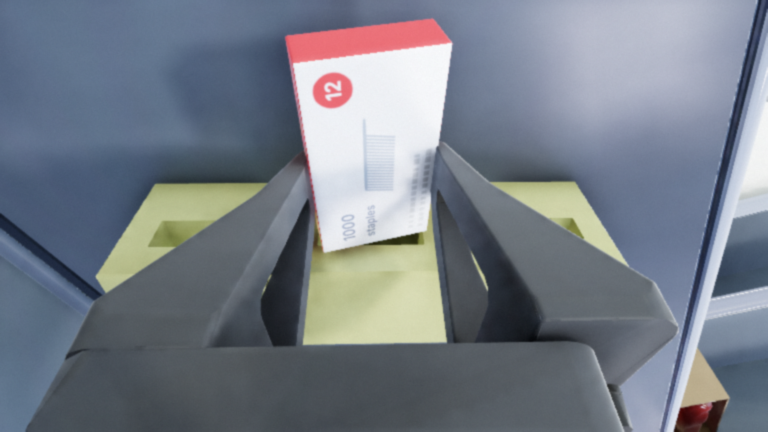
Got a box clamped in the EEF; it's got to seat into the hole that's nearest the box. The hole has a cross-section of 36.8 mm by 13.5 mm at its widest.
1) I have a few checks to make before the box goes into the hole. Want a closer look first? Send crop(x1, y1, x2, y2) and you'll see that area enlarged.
crop(180, 0, 610, 430)
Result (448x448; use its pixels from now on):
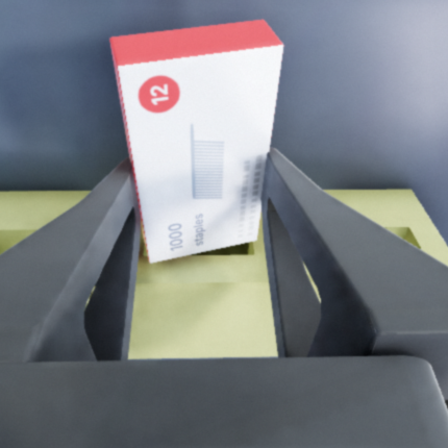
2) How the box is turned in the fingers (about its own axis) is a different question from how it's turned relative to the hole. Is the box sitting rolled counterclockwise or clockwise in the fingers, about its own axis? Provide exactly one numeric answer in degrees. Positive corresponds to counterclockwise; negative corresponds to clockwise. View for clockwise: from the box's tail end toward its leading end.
14
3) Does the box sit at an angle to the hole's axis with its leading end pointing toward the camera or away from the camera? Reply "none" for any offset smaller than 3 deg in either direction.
Away
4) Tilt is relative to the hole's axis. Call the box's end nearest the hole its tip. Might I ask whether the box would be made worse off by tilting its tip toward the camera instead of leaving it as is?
No
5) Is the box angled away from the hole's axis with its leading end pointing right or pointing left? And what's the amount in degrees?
Right, 1 deg
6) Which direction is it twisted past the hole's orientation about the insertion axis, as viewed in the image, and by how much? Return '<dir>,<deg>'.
counterclockwise,14
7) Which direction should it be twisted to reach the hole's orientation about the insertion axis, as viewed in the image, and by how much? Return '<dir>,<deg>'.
clockwise,14
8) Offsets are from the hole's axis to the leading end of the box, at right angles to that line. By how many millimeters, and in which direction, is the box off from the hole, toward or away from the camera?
2.0 mm toward the camera
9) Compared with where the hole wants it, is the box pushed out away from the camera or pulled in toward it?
Pulled in
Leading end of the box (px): (199, 237)
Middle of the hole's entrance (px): (198, 241)
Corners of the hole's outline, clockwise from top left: (146, 228), (250, 228), (254, 254), (143, 255)
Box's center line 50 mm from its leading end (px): (197, 108)
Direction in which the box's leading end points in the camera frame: [-0.01, 0.66, 0.75]
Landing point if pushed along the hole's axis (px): (199, 245)
